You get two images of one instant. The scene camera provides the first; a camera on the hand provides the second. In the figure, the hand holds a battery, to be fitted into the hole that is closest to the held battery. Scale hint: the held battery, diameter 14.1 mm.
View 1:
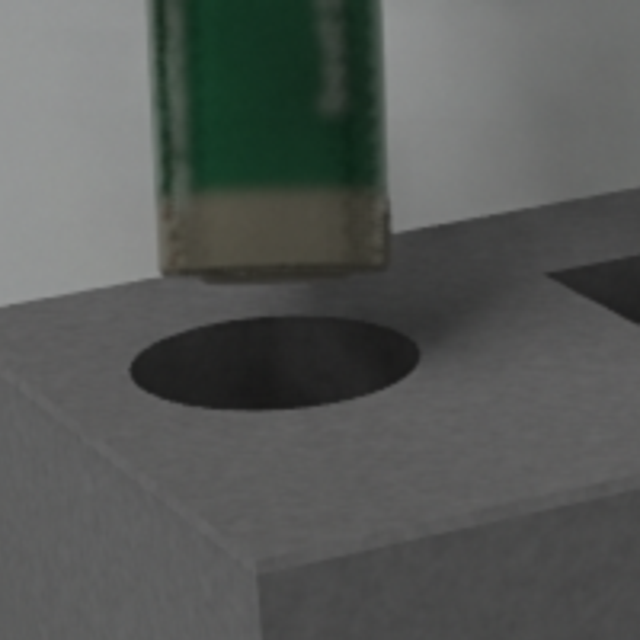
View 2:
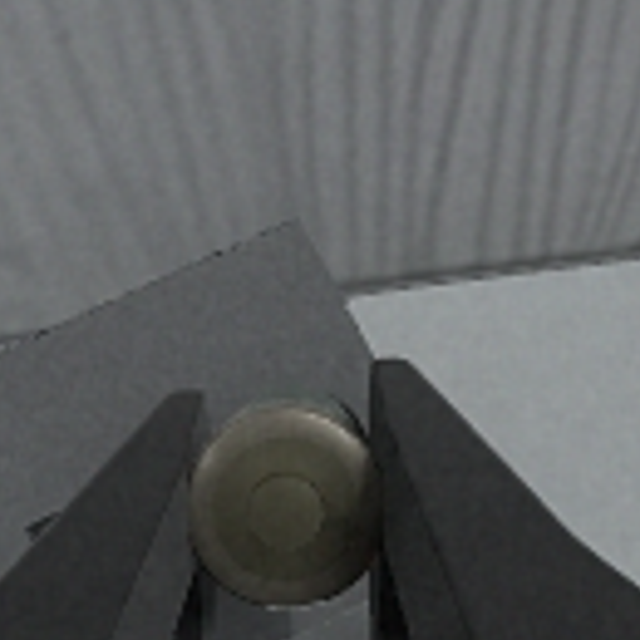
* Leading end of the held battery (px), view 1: (276, 282)
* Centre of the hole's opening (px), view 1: (275, 361)
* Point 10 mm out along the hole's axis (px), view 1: (264, 200)
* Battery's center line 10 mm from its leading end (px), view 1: (269, 111)
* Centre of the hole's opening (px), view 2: (296, 454)
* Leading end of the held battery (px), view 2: (293, 443)
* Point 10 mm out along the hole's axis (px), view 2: (297, 433)
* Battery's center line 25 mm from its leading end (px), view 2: (290, 468)
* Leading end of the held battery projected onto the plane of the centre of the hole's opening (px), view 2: (293, 453)
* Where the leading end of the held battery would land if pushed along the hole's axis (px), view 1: (281, 362)
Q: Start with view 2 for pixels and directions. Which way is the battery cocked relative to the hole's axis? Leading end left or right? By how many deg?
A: 1° right
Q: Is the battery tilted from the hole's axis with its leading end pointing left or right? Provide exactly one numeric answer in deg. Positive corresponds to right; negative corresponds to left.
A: 1
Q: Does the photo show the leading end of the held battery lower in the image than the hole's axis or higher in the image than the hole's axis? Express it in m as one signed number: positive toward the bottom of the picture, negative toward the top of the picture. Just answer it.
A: 0.000
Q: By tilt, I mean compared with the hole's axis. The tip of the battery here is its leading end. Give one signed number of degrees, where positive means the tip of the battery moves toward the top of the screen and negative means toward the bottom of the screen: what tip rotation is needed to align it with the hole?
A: -20
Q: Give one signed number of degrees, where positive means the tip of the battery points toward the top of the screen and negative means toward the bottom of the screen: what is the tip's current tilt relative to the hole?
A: 20
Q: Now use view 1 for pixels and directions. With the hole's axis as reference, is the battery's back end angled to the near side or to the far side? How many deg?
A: 19° to the far side
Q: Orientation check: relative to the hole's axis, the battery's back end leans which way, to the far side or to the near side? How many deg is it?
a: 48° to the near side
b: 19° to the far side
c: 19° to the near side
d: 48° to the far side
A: b
